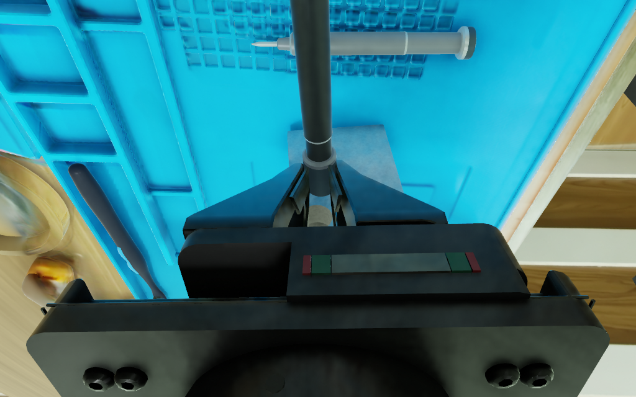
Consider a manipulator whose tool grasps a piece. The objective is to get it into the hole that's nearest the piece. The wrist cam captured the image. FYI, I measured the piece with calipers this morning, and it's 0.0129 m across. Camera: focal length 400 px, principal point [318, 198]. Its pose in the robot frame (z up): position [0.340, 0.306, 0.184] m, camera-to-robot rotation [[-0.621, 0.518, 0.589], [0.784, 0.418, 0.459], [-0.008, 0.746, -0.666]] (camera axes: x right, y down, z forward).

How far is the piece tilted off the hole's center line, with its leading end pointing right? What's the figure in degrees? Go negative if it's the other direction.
1
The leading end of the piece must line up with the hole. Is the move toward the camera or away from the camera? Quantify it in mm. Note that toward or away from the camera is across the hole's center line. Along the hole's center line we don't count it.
2.2 mm toward
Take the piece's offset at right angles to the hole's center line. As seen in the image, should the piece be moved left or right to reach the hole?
Left
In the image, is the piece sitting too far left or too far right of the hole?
Right
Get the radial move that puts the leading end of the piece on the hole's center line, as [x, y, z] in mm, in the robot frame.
[1.7, -2.1, 2.3]
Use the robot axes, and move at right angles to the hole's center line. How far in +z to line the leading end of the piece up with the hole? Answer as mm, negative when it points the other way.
2.3
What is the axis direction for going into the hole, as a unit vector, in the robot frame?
[0.76, 0.64, 0.00]
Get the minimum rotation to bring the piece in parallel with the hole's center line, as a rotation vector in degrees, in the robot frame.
[3, -4, -1]
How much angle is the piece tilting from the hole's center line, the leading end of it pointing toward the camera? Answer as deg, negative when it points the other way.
-5
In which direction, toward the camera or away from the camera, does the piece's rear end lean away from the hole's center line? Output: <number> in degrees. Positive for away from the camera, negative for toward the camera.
-5
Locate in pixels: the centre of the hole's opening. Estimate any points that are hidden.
[316, 217]
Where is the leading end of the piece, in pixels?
[321, 185]
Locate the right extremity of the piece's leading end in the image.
[336, 184]
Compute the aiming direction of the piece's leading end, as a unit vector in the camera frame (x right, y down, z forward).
[0.05, 0.60, 0.80]
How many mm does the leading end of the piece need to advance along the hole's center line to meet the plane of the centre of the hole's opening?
18.2 mm
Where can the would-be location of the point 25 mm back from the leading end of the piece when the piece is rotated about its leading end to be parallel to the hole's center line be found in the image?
[319, 139]
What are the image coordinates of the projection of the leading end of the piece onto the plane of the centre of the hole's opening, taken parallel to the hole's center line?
[322, 213]
